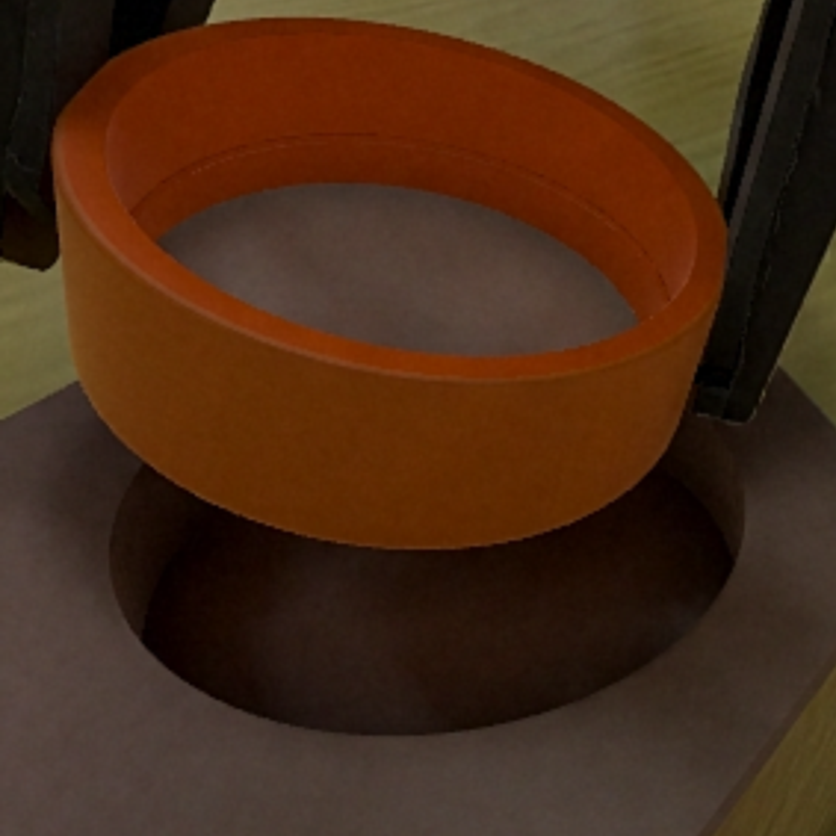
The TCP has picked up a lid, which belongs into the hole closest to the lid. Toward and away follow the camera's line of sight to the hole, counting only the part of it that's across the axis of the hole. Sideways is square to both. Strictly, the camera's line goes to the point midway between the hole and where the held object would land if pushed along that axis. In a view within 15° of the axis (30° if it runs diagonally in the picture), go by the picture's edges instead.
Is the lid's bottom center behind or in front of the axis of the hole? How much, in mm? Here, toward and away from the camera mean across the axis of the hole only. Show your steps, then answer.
Bottom at (405, 350), hole at (451, 499)
Gap along the axis ≈ 6.8 mm
Pushed straight in, it lands at (413, 409)
Its miss has a component of 93.3 px away from the viewer
Scale that way ≈ 7.08 px/mm
Offset = 93.3 / 7.08 = 13.2 mm
=> behind, 13.2 mm
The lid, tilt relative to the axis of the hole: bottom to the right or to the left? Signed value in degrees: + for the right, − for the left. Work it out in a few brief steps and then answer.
Bottom at (405, 350)
10 mm back along its center line: (418, 261)
If it were straight, that would be at (393, 254)
The difference has a component of 23.3 px to the right
At about 12.7 px/mm, that's 23.3 / 12.7 = 1.8 mm
Its top leans asin(1.8 / 10) = 10° that way, so its bottom points to the left
=> -10
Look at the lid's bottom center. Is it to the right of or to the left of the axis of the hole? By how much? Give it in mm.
left, 2.3 mm
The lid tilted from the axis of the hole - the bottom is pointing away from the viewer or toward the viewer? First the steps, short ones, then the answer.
If it were straight, the lid would be seen about 55° from end-on
It's seen about 50° from end-on
Its top leans 55 - 50 = 5° toward the viewer, so its bottom points away from the viewer
=> away
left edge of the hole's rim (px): (110, 537)
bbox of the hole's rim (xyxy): [111, 333, 745, 735]
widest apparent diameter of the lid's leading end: 611 px
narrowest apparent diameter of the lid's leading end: 363 px
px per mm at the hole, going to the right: 12.4
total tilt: 12°
